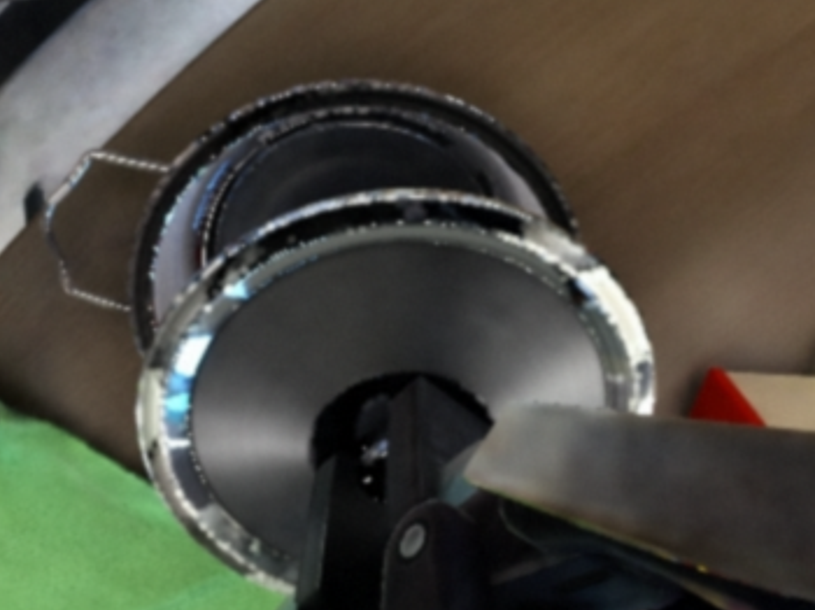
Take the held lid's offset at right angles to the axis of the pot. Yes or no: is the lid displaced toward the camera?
No
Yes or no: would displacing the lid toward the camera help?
Yes
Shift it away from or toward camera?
Toward
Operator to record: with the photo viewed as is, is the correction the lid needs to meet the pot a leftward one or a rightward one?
Leftward
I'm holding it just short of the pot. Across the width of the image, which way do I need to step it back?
To the left.
